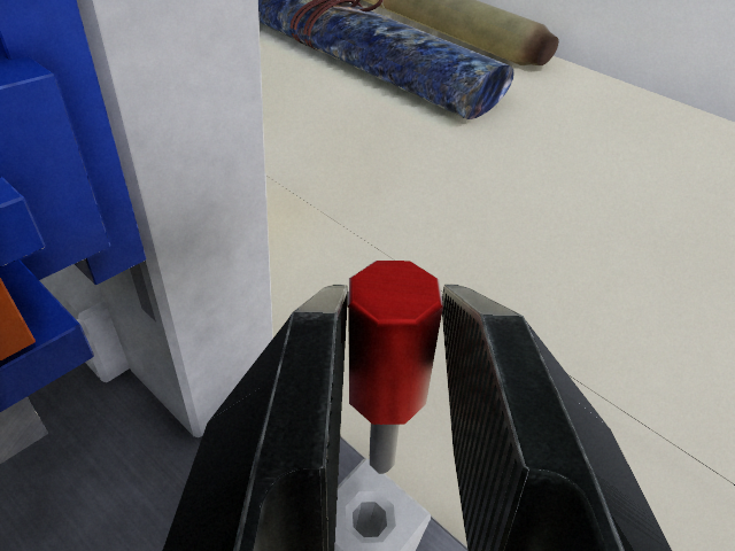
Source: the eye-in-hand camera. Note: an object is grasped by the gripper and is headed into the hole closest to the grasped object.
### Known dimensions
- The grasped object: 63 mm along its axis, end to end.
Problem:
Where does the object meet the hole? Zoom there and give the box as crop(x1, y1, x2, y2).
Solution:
crop(260, 361, 450, 551)
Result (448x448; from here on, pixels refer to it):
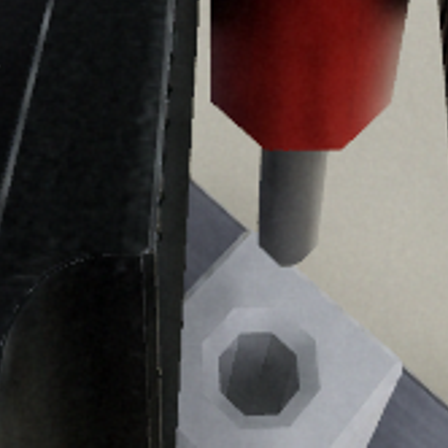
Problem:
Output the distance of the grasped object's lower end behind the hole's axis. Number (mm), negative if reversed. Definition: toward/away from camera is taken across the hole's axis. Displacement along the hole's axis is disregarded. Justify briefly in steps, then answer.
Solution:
Leading end at [285, 256], hole at [260, 366]
Gap along the axis ≈ 17.9 mm
Pushed straight in, it lands at [267, 326]
Its miss has a component of 39.6 px away from the viewer
Scale that way ≈ 8.9 px/mm
Offset = 39.6 / 8.9 = 4.4 mm
Answer: 4.4
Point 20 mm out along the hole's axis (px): [281, 288]
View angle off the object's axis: 26 degrees
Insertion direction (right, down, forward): [-0.10, 0.71, 0.69]
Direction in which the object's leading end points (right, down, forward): [-0.02, 0.72, 0.69]
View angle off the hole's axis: 22 degrees
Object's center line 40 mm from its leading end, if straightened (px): [343, 34]
